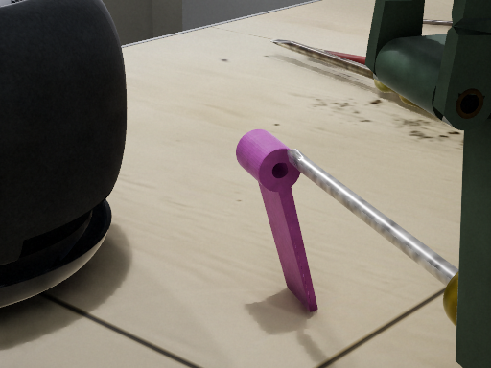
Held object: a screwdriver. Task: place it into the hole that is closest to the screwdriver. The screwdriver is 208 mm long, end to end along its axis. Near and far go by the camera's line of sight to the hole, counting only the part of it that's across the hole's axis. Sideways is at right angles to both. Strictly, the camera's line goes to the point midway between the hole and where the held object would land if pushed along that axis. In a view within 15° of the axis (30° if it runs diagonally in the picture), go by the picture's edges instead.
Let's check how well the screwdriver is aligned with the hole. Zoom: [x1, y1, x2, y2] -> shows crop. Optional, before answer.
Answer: [240, 80, 340, 180]
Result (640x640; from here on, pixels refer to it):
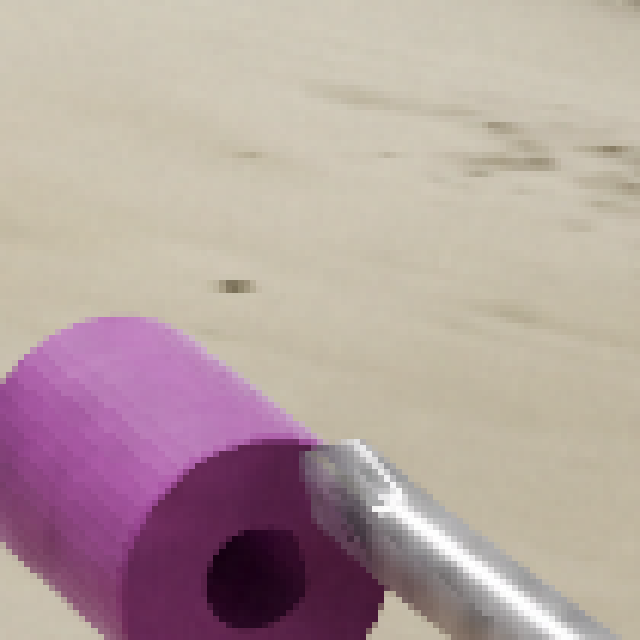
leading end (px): [310, 457]
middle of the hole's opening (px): [258, 577]
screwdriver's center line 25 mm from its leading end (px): [490, 596]
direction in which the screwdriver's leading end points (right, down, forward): [-0.36, -0.33, 0.87]
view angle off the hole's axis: 30.2 degrees
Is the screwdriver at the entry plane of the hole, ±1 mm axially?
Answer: yes
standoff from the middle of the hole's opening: 0.001 m
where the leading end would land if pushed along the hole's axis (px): [306, 453]
